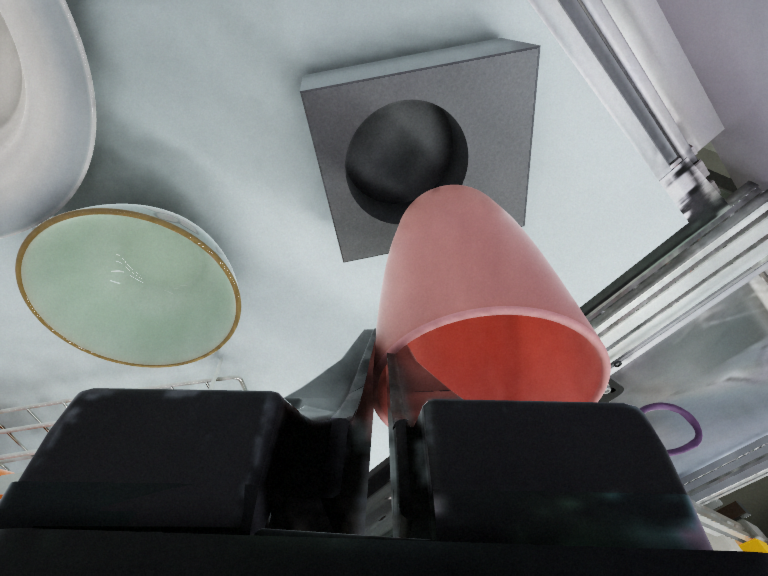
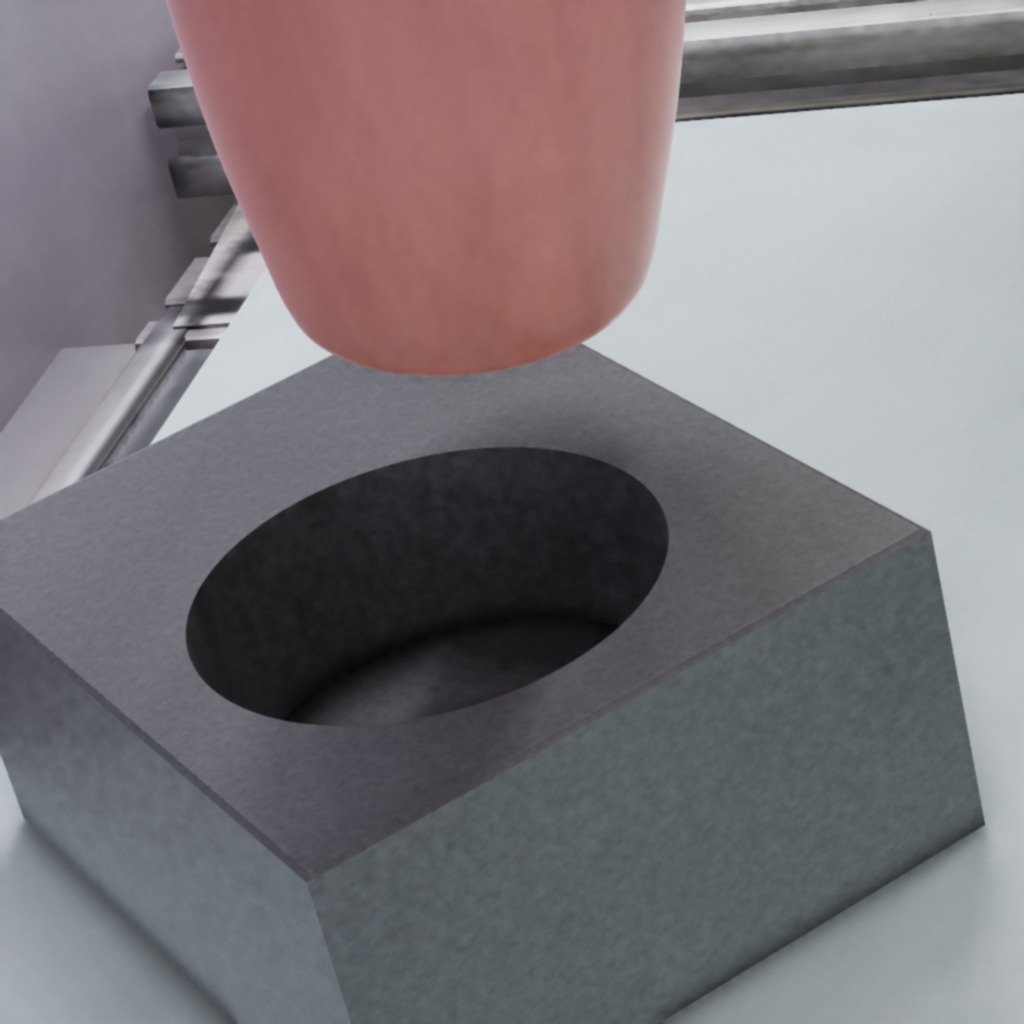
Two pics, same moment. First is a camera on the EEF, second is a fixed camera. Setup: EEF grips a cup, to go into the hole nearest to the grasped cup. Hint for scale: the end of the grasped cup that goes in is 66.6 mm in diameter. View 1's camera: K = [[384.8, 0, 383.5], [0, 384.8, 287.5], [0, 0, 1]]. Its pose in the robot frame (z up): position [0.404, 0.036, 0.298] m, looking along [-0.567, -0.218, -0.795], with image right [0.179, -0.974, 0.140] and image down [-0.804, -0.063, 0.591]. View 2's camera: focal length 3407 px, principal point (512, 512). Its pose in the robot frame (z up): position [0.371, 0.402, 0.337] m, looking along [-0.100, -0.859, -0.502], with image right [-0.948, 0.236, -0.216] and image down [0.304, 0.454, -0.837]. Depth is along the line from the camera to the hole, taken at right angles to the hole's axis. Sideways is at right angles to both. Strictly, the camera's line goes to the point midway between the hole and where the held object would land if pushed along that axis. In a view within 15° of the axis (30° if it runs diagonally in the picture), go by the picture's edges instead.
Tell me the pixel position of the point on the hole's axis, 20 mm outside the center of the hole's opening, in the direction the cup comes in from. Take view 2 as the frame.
(393, 462)
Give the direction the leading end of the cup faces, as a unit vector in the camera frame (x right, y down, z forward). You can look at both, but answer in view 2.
[0.10, 0.79, 0.61]
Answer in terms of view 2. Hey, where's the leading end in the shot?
(468, 276)
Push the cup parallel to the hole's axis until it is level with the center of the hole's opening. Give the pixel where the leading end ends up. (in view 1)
(433, 203)
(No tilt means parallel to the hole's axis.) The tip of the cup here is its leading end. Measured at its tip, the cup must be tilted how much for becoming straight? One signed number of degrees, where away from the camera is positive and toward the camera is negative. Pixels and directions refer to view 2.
-8°
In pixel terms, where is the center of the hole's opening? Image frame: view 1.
(407, 168)
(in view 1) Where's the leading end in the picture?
(448, 229)
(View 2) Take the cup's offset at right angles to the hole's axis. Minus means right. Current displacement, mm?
-17.3 mm
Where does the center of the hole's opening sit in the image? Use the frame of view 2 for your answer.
(425, 578)
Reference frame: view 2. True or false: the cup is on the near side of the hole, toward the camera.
False
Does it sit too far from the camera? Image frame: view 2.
Yes.
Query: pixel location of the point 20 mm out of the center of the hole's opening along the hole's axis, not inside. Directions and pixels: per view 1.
(414, 180)
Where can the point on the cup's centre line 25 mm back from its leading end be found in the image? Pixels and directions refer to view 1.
(454, 256)
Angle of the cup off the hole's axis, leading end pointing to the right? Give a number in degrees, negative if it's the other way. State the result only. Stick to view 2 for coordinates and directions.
-5
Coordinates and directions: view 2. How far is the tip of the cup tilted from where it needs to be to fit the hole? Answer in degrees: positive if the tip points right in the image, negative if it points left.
-5°
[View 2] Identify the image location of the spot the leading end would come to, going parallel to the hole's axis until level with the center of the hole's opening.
(518, 473)
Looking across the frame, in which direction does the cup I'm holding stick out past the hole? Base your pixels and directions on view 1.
To the right.
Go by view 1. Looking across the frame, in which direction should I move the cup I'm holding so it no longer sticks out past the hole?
To the left.
